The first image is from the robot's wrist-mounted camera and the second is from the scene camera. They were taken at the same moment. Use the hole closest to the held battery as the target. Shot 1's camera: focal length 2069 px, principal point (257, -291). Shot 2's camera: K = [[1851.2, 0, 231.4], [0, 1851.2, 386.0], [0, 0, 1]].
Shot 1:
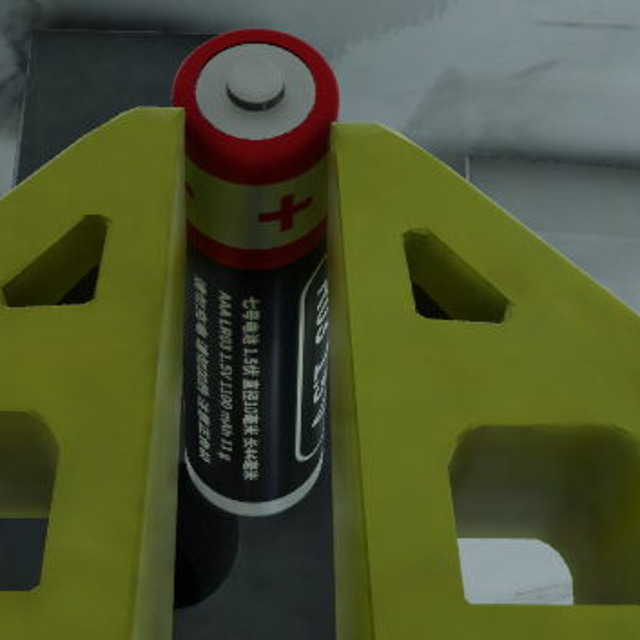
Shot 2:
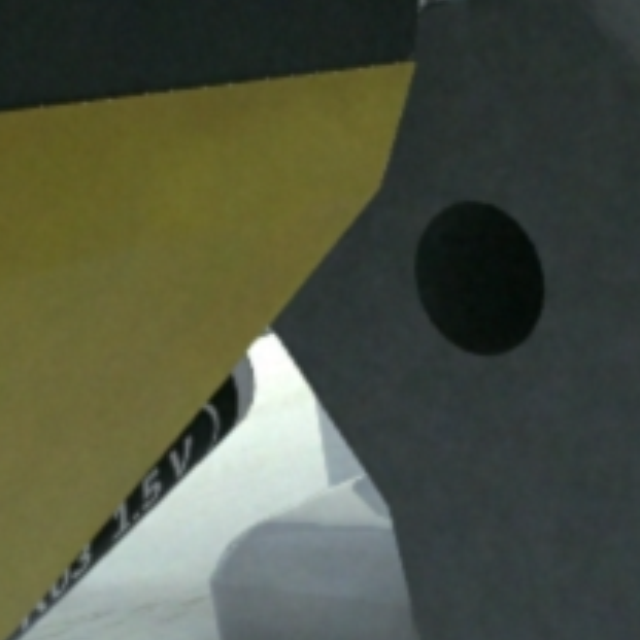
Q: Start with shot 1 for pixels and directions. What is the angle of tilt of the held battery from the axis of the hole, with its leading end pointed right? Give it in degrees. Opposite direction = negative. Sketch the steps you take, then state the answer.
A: Leading end at (254, 456)
30 mm back along its center line: (255, 220)
If it were straight, that would be at (325, 337)
The difference has a component of 66.0 px left
At about 15.57 px/mm, that's 66.0 / 15.57 = 4.2 mm
Its back end leans asin(4.2 / 30) = 8° that way, so its leading end points right
So: 8
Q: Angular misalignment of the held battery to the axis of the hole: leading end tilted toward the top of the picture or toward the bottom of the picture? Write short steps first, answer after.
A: Leading end at (254, 456)
30 mm back along its center line: (255, 220)
If it were straight, that would be at (325, 337)
The difference has a component of 120.0 px toward the top of the picture
At about 15.58 px/mm, that's 120.0 / 15.58 = 7.7 mm
Its back end leans asin(7.7 / 30) = 15° that way, so its leading end points toward the bottom of the picture
So: down
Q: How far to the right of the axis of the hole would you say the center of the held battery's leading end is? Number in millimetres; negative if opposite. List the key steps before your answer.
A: Leading end at (254, 456), hole at (169, 533)
Gap along the axis ≈ 27.9 mm
Pushed straight in, it lands at (205, 537)
Its miss has a component of 36.6 px right
Scale that way ≈ 11.64 px/mm
Offset = 36.6 / 11.64 = 3.1 mm
So: 3.1
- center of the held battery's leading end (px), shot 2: (194, 361)
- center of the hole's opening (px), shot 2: (477, 279)
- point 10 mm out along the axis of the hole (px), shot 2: (396, 306)
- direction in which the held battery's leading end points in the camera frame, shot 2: [0.50, -0.48, 0.72]
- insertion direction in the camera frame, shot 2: [0.68, -0.24, 0.70]
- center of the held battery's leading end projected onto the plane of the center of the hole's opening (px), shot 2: (444, 278)
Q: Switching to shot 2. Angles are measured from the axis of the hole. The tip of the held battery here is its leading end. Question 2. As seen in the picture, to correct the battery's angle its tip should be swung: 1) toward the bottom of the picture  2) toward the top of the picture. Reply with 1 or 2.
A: 1
